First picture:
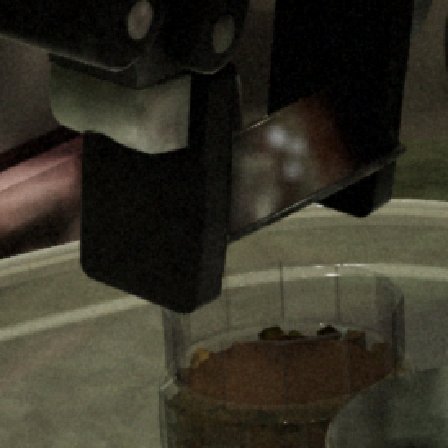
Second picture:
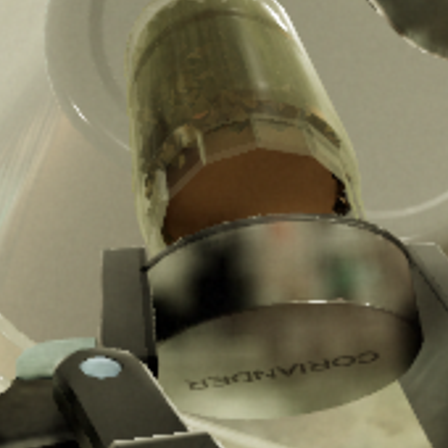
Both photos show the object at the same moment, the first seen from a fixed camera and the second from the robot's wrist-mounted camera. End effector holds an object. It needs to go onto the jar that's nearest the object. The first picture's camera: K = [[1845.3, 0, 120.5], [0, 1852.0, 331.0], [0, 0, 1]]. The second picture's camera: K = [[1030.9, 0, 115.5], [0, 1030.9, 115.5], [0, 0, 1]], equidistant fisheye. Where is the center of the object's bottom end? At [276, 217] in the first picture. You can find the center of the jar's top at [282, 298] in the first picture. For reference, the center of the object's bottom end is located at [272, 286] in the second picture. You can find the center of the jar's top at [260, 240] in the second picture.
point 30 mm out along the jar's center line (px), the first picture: [269, 112]
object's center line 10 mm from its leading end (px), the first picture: [248, 158]
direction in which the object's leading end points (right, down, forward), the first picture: [0.43, 0.90, 0.05]
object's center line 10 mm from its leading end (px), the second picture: [278, 343]
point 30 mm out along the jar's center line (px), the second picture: [289, 350]
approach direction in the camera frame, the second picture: [-0.02, -0.43, 0.90]
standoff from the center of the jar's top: 13.4 mm
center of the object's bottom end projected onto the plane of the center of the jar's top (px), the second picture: [260, 241]
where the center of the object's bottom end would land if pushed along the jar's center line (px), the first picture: [281, 298]
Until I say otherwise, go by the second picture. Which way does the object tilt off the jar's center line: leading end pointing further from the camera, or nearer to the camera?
nearer
